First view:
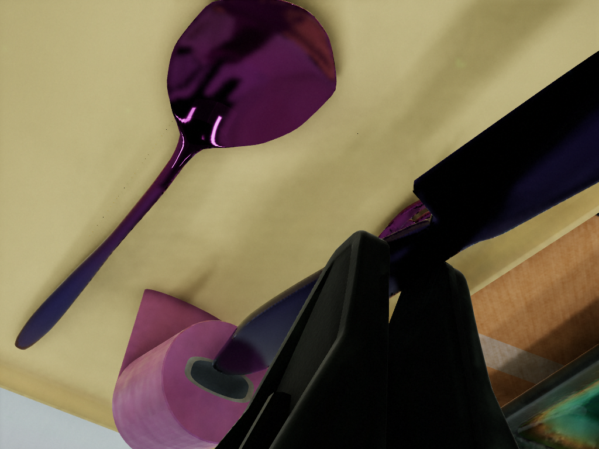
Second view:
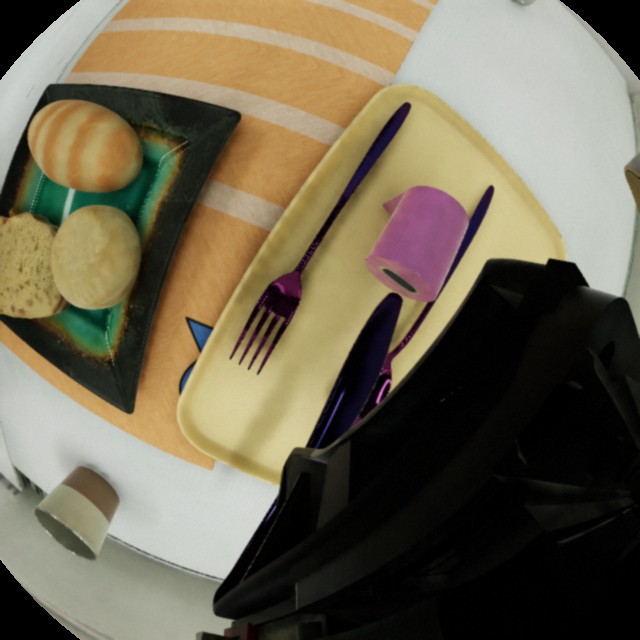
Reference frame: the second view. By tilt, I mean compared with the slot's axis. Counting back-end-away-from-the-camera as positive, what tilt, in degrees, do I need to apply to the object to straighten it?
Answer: -2 degrees
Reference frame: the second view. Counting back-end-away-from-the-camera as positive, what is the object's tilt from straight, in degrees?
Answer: 2 degrees
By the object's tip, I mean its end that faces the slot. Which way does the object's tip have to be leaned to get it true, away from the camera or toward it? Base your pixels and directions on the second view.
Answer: Away
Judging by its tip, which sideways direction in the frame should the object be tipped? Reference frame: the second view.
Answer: Right
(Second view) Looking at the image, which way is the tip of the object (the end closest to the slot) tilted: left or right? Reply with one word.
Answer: left
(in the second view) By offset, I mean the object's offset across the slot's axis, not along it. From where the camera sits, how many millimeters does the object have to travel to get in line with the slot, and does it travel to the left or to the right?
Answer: 1.8 mm, to the left
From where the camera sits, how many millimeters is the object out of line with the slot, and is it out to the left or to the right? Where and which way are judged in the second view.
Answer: 1.8 mm, to the right
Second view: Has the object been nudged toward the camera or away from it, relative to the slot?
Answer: Away from it
